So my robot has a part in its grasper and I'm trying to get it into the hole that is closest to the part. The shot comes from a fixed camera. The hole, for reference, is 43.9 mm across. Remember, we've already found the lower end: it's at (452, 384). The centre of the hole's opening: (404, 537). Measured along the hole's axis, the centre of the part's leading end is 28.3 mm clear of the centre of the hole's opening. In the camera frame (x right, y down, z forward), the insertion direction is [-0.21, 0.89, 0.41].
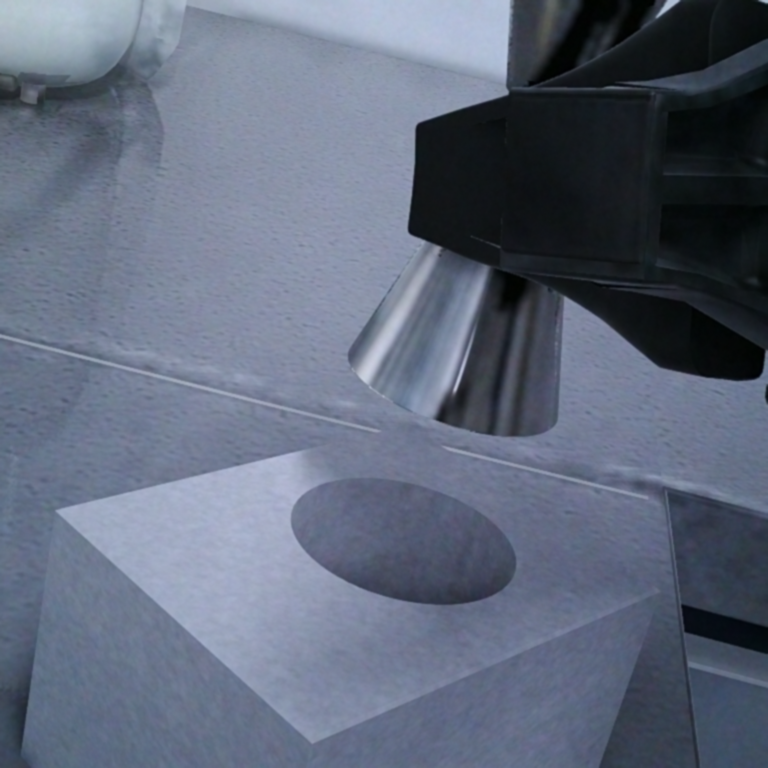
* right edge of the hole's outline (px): (516, 566)
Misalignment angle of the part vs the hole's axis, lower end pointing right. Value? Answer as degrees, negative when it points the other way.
-4
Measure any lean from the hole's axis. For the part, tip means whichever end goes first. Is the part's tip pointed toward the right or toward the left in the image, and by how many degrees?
Toward the left, 4°
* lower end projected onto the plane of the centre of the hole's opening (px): (419, 512)
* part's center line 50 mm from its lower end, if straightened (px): (519, 130)
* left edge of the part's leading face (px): (348, 350)
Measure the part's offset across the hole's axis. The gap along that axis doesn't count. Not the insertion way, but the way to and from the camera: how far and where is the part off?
11 mm too far from the camera
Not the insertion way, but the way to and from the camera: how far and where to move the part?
11 mm closer to the camera
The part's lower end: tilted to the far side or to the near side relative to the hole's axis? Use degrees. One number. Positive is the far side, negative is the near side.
-3
